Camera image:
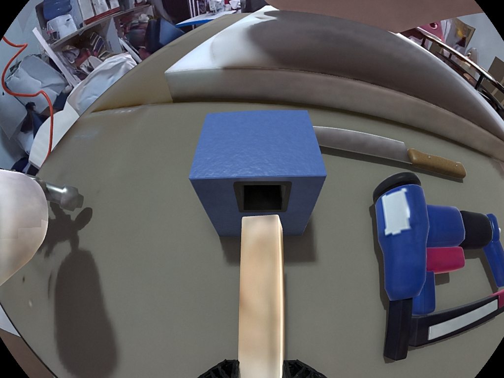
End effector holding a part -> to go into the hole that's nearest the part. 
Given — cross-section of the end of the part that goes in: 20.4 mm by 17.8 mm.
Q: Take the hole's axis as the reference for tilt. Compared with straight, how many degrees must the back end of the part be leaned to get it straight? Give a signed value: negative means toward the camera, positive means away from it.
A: -5°

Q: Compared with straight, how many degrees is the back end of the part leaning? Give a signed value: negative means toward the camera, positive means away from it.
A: +5°

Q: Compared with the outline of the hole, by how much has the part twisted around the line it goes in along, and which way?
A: Anticlockwise, 10°.
